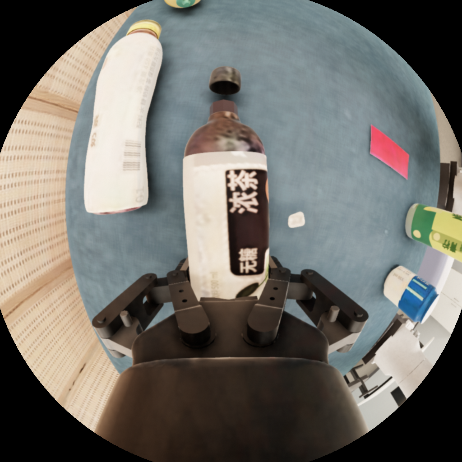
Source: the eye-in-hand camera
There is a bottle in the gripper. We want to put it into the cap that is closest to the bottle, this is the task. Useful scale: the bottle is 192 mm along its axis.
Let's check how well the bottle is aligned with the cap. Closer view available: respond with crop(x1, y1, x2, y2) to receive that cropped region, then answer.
crop(170, 80, 320, 230)
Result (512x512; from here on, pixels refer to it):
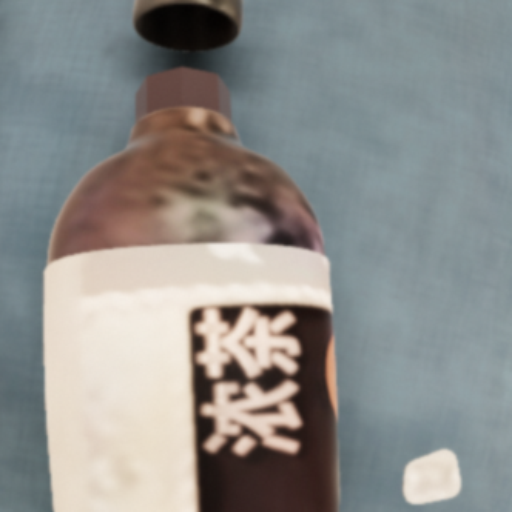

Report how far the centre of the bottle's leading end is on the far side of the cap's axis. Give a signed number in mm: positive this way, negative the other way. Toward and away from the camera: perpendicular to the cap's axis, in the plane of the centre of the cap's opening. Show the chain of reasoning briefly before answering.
Leading end at (182, 91), cap at (186, 28)
Gap along the axis ≈ 20.8 mm
Pushed straight in, it lands at (188, 27)
Its miss has a component of 0.8 px nearer to the camera
Scale that way ≈ 1.89 px/mm
Offset = 0.8 / 1.89 = 0.4 mm
Answer: -0.4

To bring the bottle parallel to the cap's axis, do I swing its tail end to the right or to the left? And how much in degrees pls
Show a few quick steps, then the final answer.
Leading end at (182, 91)
50 mm back along its center line: (187, 273)
If it were straight, that would be at (167, 278)
The difference has a component of 19.3 px to the right
At about 4.33 px/mm, that's 19.3 / 4.33 = 4.5 mm
Its tail end leans asin(4.5 / 50) = 5° that way, so its leading end points to the left
Answer: left, 5°

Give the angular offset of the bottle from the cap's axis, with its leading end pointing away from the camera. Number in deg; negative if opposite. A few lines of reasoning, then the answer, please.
If it were straight, the bottle would be seen about 63° from end-on
It's seen about 56° from end-on
Its tail end leans 63 - 56 = 7° nearer to the camera, so its leading end points further from the camera
Answer: +7

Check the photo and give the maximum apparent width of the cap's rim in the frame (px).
95 px

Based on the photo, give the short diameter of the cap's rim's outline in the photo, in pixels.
46 px

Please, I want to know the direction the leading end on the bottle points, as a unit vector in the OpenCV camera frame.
[-0.03, -0.99, -0.15]

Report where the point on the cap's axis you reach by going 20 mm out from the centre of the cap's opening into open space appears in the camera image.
(180, 89)
